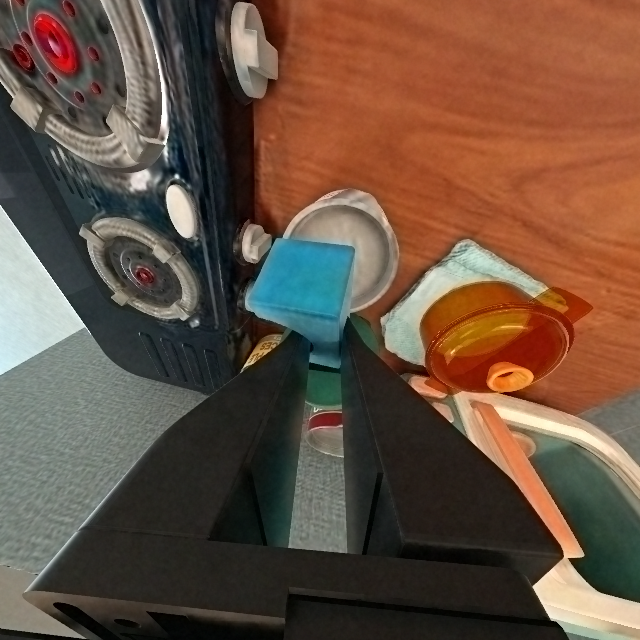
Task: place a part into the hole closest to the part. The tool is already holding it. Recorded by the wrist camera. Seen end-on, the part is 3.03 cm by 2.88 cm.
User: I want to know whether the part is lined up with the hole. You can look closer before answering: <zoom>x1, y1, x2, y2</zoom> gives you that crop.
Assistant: <zoom>210, 210, 420, 420</zoom>
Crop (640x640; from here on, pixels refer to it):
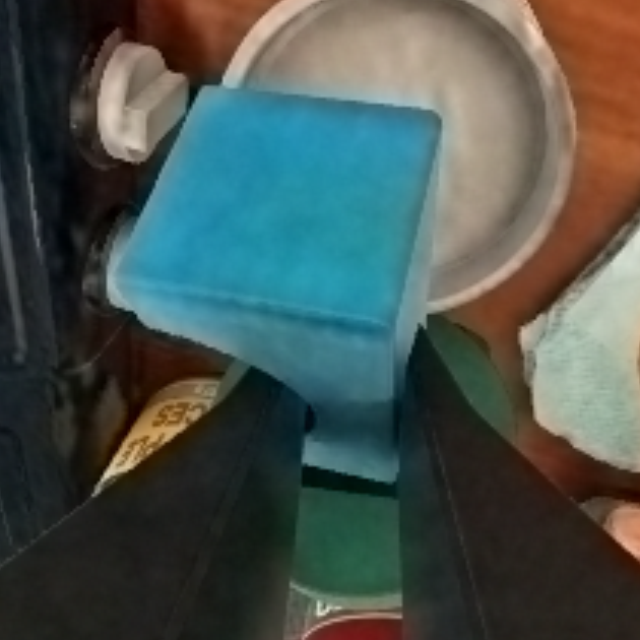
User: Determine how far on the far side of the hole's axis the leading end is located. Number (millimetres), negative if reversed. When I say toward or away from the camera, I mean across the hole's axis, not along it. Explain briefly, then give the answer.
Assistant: Leading end at [334, 397], hole at [357, 428]
Gap along the axis ≈ 20.7 mm
Pushed straight in, it lands at [343, 432]
Its miss has a component of 0.8 px closer to the camera
Scale that way ≈ 4.19 px/mm
Offset = 0.8 / 4.19 = 0.2 mm
Answer: -0.2
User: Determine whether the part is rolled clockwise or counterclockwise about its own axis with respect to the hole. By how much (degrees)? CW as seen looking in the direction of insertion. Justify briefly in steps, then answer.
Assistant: Across its leading end, its midline runs from [262, 382] to [410, 412]
Matched to the hole, that would run from [261, 389] to [411, 406]
So it's rolled about 5° clockwise
Answer: 5° clockwise
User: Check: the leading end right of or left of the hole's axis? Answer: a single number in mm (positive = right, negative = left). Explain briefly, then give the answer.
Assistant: Leading end at [334, 397], hole at [357, 428]
Gap along the axis ≈ 20.7 mm
Pushed straight in, it lands at [343, 432]
Its miss has a component of 14.9 px left
Scale that way ≈ 4.4 px/mm
Offset = 14.9 / 4.4 = 3.4 mm
Answer: -3.4
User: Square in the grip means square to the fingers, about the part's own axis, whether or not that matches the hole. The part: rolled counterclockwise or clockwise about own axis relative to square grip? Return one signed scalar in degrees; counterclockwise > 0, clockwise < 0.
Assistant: -11
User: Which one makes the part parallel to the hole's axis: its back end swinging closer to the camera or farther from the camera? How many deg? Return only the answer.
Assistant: 1° farther
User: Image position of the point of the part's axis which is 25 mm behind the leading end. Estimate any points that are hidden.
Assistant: [320, 341]
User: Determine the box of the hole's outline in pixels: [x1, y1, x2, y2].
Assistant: [279, 363, 432, 502]
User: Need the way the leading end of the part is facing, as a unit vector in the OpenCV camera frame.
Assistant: [0.09, 0.45, 0.89]
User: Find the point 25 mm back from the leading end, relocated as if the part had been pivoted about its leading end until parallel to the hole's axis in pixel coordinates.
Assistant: [319, 338]
